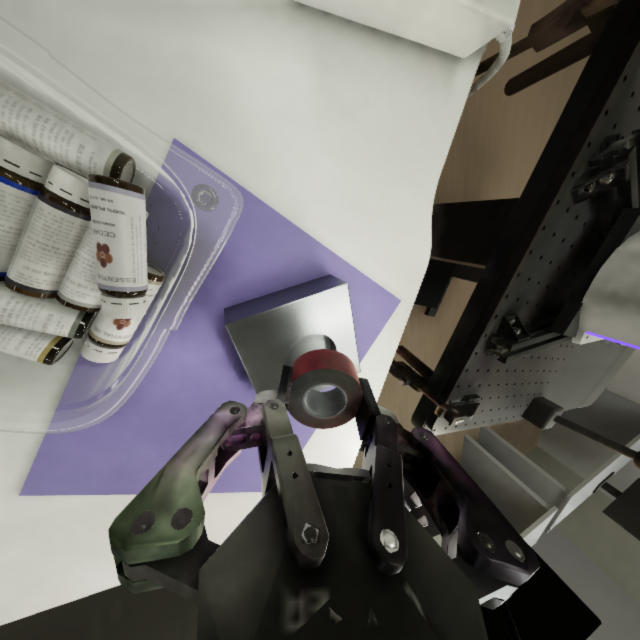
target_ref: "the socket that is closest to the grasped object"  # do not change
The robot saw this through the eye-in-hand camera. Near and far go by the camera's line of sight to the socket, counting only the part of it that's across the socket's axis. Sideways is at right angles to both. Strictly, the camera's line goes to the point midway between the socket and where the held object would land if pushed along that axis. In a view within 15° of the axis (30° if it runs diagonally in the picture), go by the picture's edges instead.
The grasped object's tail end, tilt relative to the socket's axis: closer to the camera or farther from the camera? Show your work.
Leading end at (322, 377)
20 mm back along its center line: (324, 396)
If it were straight, that would be at (334, 395)
The difference has a component of 3.2 px closer to the camera
At about 1.02 px/mm, that's 3.2 / 1.02 = 3.1 mm
Its tail end leans asin(3.1 / 20) = 9° that way, so its leading end points farther from the camera
Answer: Closer

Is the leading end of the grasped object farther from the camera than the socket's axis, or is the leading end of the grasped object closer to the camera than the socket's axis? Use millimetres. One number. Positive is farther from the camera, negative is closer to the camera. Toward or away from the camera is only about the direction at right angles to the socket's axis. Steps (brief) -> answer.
Leading end at (322, 377), socket at (311, 358)
Gap along the axis ≈ 43.0 mm
Pushed straight in, it lands at (304, 350)
Its miss has a component of 10.9 px closer to the camera
Scale that way ≈ 0.86 px/mm
Offset = 10.9 / 0.86 = 12.7 mm
Answer: -12.7

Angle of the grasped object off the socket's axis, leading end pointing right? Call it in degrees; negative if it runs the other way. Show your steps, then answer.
Leading end at (322, 377)
20 mm back along its center line: (324, 396)
If it were straight, that would be at (334, 395)
The difference has a component of 9.0 px left
At about 1.48 px/mm, that's 9.0 / 1.48 = 6.1 mm
Its tail end leans asin(6.1 / 20) = 18° that way, so its leading end points right
Answer: 18
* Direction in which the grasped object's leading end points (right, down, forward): [-0.04, -0.40, 0.92]
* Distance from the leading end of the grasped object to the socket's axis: 12.8 mm
